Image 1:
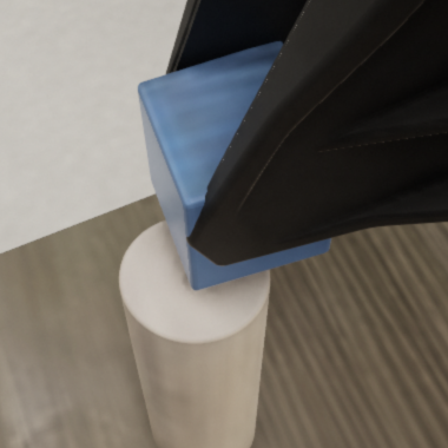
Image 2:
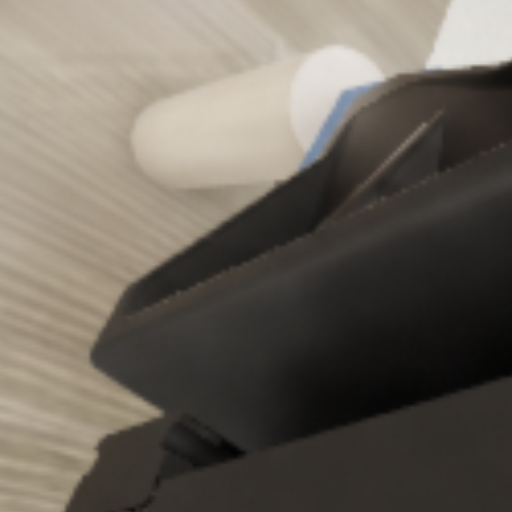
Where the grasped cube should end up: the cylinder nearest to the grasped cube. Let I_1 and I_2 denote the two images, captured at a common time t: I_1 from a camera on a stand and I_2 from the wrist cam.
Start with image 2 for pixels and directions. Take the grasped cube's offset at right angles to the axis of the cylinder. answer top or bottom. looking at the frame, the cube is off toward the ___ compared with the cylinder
bottom
